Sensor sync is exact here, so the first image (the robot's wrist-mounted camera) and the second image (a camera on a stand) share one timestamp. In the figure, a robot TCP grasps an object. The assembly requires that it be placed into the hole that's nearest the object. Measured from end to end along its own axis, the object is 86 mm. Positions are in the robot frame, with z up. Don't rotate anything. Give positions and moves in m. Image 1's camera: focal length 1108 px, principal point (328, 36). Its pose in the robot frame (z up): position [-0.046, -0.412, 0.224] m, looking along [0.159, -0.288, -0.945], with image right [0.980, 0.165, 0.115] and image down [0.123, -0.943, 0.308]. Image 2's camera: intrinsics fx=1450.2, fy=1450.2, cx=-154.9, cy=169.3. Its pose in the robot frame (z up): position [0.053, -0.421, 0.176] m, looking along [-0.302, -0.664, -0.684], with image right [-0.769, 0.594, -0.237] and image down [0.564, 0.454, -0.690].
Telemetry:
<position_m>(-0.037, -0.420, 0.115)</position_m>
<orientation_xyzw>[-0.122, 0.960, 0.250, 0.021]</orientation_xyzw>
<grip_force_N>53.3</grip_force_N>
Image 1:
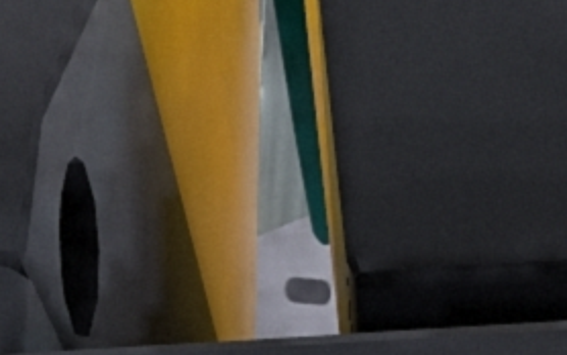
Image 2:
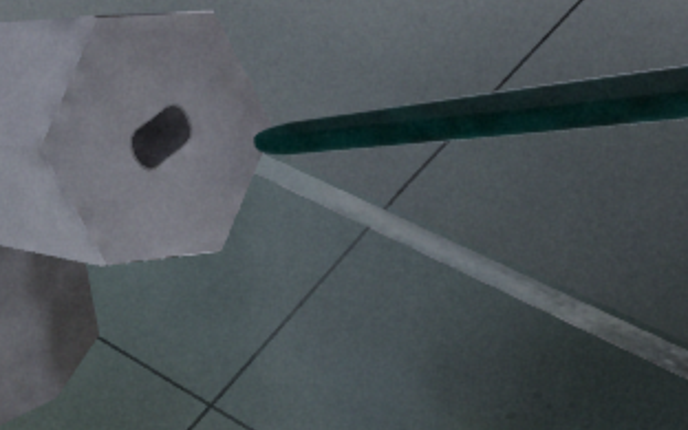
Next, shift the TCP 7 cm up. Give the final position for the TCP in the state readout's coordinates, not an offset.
(-0.037, -0.420, 0.185)
